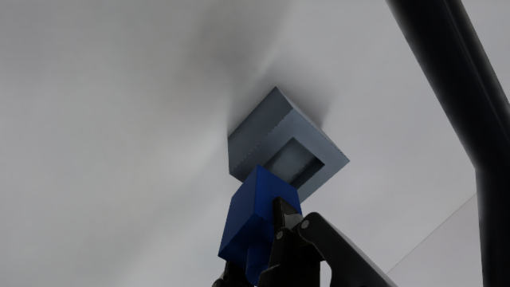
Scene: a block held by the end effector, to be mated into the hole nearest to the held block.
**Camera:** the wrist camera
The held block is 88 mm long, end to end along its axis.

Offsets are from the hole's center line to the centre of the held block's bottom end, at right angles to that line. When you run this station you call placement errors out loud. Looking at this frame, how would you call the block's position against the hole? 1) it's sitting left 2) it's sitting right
1
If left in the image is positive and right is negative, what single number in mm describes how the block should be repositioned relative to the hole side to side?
-33.8 mm
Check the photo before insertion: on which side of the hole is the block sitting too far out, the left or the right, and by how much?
The left, 33.8 mm
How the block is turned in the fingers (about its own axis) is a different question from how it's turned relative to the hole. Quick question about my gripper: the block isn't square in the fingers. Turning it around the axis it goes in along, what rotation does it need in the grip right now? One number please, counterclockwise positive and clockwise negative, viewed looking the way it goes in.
-8°
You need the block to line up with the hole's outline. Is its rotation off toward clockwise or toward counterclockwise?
It's off toward counterclockwise.
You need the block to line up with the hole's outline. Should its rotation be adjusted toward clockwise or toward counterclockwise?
It should be adjusted toward clockwise.
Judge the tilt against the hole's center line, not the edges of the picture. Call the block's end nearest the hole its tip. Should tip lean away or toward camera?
toward
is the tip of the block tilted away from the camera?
yes
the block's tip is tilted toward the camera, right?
no
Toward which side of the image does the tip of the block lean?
Right
